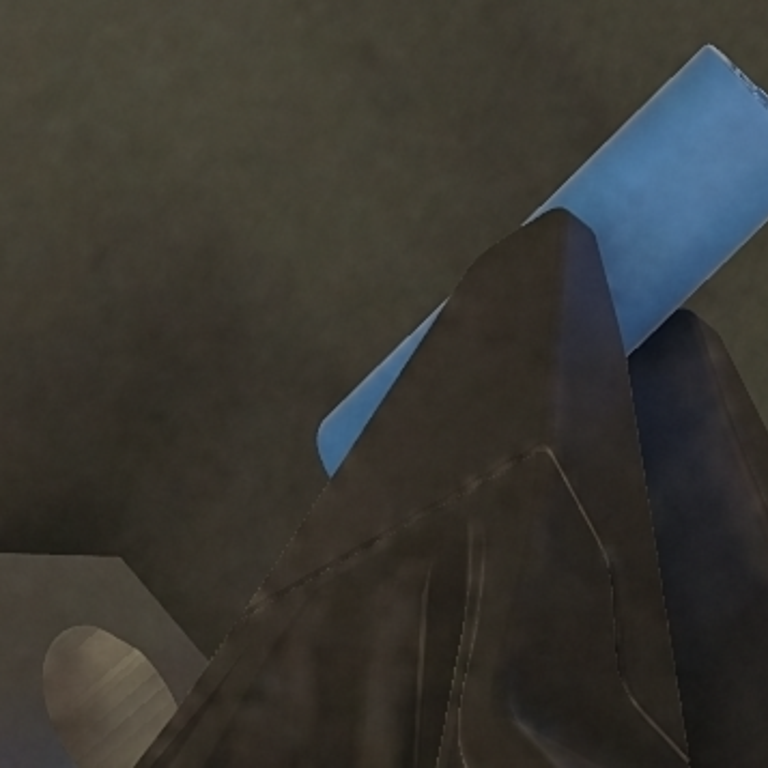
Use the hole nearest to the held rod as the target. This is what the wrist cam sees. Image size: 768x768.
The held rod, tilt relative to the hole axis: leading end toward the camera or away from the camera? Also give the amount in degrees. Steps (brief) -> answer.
If it were straight, the held rod would be seen about 67° from end-on
It's seen about 67° from end-on
Its rear end leans 67 - 67 = 0°
Answer: 0°
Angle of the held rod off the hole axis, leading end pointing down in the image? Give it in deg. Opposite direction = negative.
4
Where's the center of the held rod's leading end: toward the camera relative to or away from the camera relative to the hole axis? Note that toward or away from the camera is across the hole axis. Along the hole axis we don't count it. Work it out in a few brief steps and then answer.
Leading end at (368, 491), hole at (118, 713)
Gap along the axis ≈ 25.0 mm
Pushed straight in, it lands at (164, 666)
Its miss has a component of 65.4 px away from the camera
Scale that way ≈ 6.81 px/mm
Offset = 65.4 / 6.81 = 9.6 mm
Answer: Away
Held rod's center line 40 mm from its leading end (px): (683, 183)
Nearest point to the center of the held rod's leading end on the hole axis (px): (336, 526)
